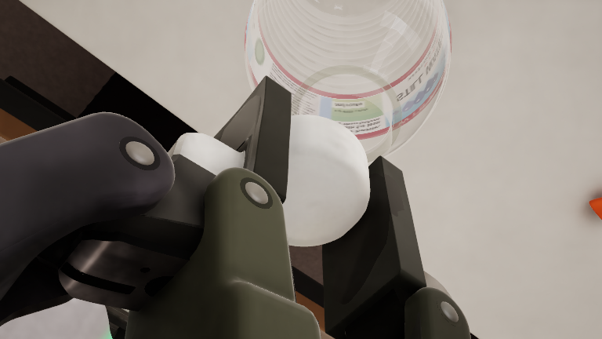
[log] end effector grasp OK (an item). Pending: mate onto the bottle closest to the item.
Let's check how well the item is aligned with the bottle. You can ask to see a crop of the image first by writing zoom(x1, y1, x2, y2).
zoom(220, 10, 470, 260)
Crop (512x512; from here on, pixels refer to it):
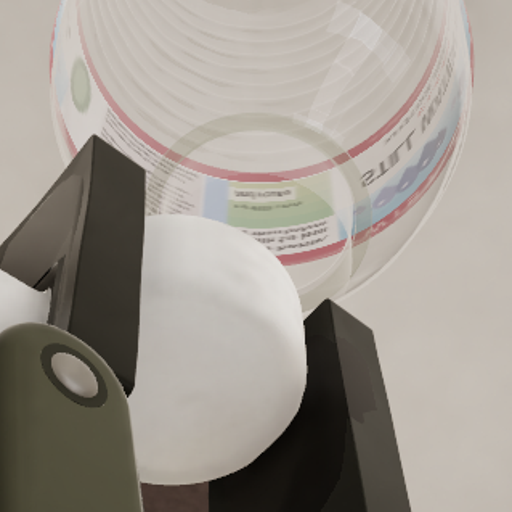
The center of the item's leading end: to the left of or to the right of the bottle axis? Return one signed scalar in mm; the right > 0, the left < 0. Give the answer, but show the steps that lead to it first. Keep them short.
Leading end at (171, 325), bottle at (253, 263)
Gap along the axis ≈ 10.0 mm
Pushed straight on, it lands at (179, 280)
Its miss has a component of 71.6 px to the left
Scale that way ≈ 8.7 px/mm
Offset = 71.6 / 8.7 = 8.2 mm
So: -8.2
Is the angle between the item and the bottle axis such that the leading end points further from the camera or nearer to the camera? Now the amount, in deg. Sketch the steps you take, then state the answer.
If it were straight, the item would be seen about 32° from end-on
It's seen about 34° from end-on
Its back end leans 34 - 32 = 2° further from the camera, so its leading end points nearer to the camera
So: Nearer, 2°
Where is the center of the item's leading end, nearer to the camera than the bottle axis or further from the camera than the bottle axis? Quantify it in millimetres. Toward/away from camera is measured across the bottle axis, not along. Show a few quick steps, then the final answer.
Leading end at (171, 325), bottle at (253, 263)
Gap along the axis ≈ 10.0 mm
Pushed straight on, it lands at (179, 280)
Its miss has a component of 26.2 px further from the camera
Scale that way ≈ 7.61 px/mm
Offset = 26.2 / 7.61 = 3.4 mm
So: Further, 3.4 mm
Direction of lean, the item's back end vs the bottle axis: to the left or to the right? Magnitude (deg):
Right, 5°
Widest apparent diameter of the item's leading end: 260 px
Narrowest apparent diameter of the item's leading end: 215 px
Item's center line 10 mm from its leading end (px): (171, 380)
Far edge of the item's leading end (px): (161, 427)
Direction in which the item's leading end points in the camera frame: [0.01, -0.56, 0.83]
